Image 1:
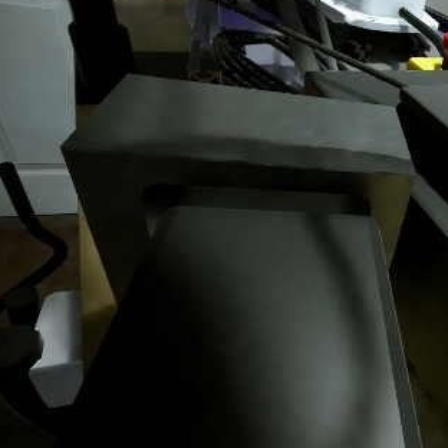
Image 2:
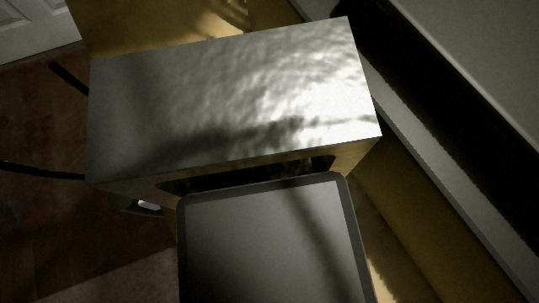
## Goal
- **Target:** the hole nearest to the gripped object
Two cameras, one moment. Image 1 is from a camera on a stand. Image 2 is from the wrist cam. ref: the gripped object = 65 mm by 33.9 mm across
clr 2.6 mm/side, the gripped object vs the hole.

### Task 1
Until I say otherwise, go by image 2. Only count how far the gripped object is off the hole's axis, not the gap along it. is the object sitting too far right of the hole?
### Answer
yes
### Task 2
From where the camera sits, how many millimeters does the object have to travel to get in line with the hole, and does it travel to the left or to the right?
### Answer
5 mm, to the left
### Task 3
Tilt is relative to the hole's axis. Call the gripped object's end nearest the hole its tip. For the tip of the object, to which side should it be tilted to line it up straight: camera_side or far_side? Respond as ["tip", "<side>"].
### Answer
["tip", "camera_side"]
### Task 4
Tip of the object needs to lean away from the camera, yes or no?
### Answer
No
